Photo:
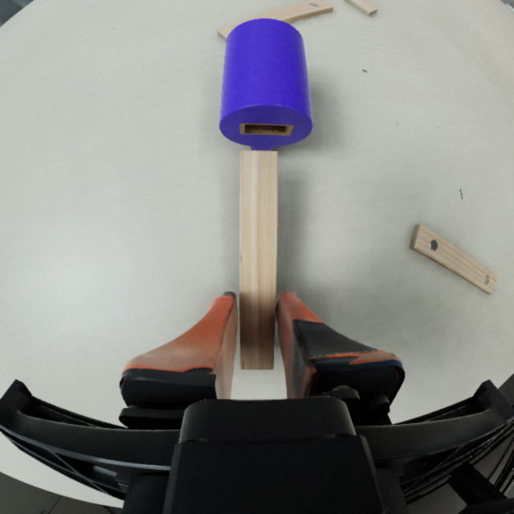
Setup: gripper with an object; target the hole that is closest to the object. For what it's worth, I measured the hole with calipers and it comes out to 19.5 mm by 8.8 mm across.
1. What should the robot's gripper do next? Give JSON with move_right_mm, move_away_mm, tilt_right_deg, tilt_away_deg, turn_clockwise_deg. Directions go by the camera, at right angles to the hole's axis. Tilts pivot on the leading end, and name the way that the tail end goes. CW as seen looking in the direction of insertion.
{"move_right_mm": 3.3, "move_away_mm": -5.9, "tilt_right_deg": 1, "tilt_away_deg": -6, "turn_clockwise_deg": 3}
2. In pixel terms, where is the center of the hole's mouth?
(266, 129)
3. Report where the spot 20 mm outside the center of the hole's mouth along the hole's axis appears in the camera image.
(266, 169)
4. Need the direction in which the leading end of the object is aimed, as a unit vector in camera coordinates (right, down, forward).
[0.01, -0.99, -0.12]
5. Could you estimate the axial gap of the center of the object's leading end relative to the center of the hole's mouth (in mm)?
9.0 mm
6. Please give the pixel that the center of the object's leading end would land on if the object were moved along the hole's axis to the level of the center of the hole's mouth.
(259, 135)
